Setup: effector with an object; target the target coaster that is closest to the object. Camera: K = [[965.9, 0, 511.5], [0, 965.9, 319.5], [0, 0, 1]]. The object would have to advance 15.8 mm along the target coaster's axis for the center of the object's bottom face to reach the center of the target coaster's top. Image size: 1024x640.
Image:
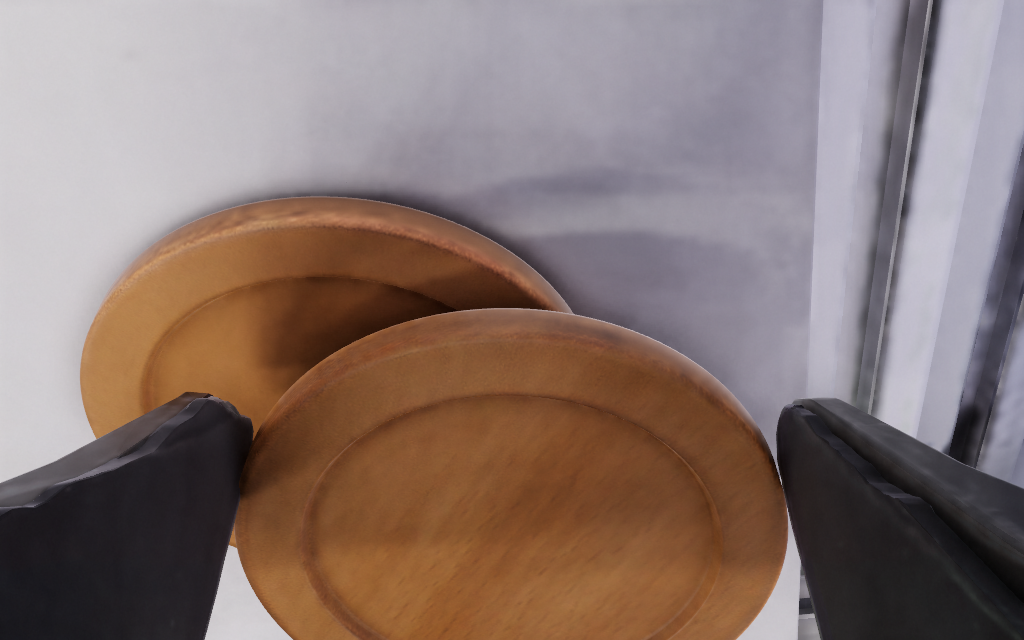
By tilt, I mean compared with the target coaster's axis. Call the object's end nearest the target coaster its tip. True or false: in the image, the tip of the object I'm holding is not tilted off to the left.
True
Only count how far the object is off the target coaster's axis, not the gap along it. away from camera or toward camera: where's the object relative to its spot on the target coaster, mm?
away from camera, 3.9 mm
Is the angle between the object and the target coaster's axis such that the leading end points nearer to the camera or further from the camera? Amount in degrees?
Further, 7.0°
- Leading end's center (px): (511, 523)
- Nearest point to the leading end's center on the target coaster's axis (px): (334, 500)
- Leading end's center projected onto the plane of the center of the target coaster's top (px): (510, 452)
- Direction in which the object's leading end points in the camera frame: [0.01, -0.58, 0.82]
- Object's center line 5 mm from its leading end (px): (511, 546)
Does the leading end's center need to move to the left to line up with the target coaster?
Yes
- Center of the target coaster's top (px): (345, 428)
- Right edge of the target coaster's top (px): (600, 444)
